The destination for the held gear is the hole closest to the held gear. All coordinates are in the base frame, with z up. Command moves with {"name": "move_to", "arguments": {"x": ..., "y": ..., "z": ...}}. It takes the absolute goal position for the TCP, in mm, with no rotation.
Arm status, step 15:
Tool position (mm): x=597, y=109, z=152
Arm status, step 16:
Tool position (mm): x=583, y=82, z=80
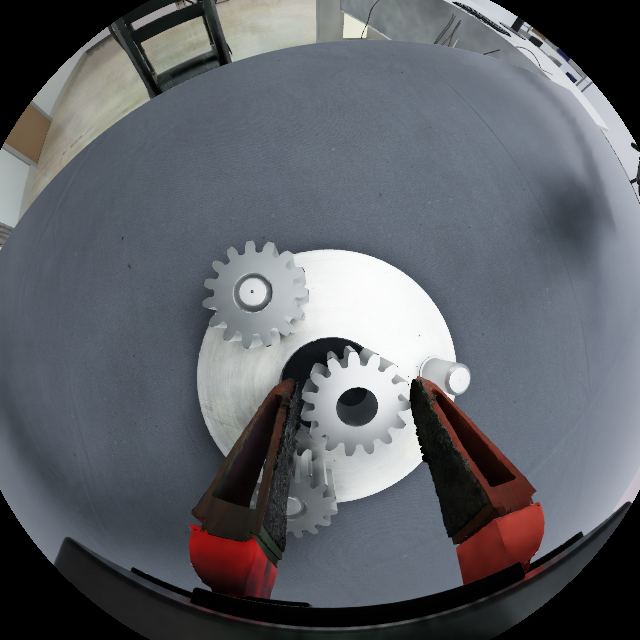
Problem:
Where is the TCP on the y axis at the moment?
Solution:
82 mm
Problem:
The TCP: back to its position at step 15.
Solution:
{"name": "move_to", "arguments": {"x": 597, "y": 109, "z": 152}}
